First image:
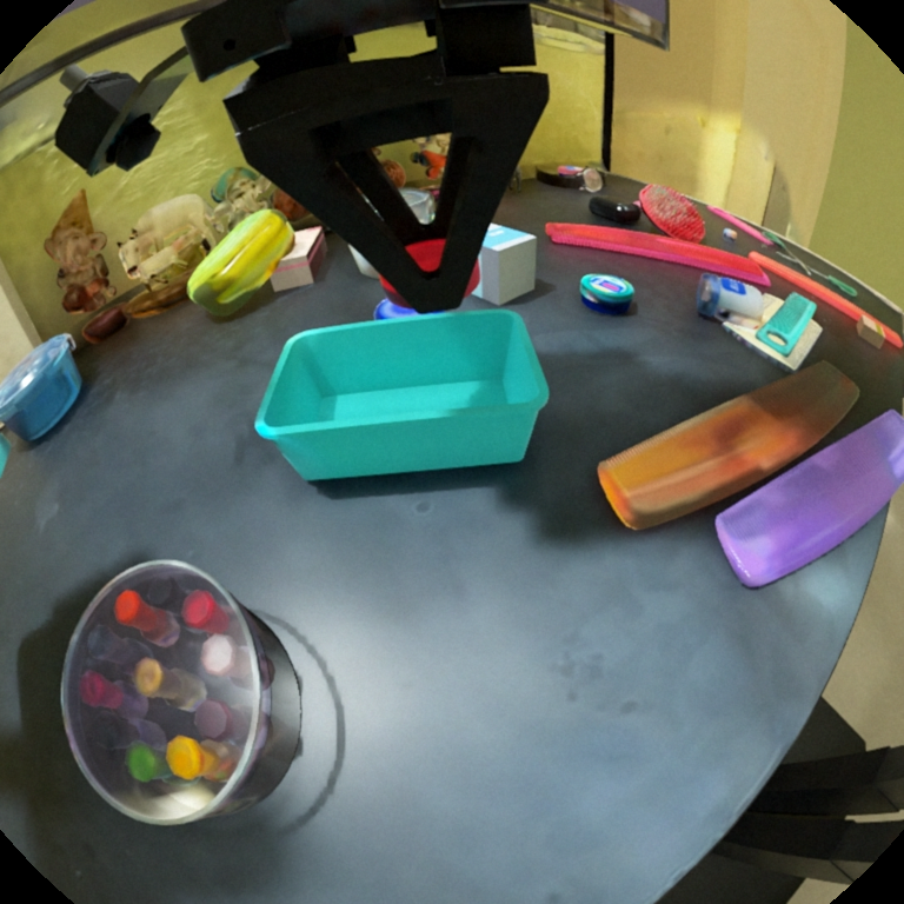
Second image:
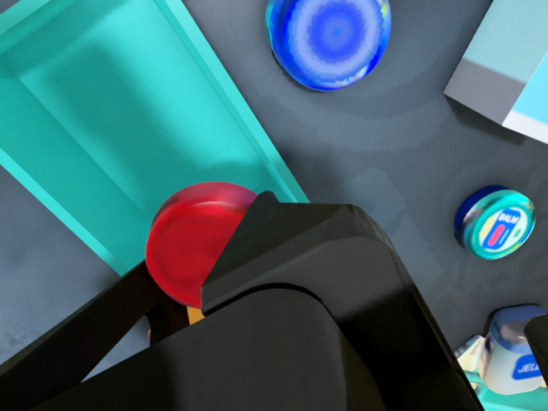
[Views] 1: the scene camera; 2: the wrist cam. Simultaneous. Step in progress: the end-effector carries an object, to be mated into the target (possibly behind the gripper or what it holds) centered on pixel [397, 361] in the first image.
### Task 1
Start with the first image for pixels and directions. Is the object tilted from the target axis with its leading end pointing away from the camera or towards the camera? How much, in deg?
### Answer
away, 5°
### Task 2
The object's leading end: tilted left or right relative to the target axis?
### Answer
right
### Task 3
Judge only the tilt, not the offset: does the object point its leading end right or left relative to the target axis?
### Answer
right
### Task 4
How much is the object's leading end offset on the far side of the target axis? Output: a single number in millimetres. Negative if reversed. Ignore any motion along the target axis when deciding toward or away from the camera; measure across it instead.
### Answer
6.1
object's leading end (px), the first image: [432, 282]
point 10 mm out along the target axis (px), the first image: [393, 340]
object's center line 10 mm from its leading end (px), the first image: [427, 259]
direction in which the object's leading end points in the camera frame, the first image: [0.14, 0.56, 0.81]
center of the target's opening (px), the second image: [153, 164]
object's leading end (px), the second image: [216, 238]
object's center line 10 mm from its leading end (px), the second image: [216, 260]
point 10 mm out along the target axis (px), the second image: [154, 179]
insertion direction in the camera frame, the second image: [-0.23, -0.49, 0.84]
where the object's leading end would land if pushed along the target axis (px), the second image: [205, 190]
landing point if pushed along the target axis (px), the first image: [439, 346]
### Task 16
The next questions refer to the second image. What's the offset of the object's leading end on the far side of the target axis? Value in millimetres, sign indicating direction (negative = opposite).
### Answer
11.1
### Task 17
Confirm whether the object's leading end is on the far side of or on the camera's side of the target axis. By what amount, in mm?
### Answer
far side, 11.1 mm
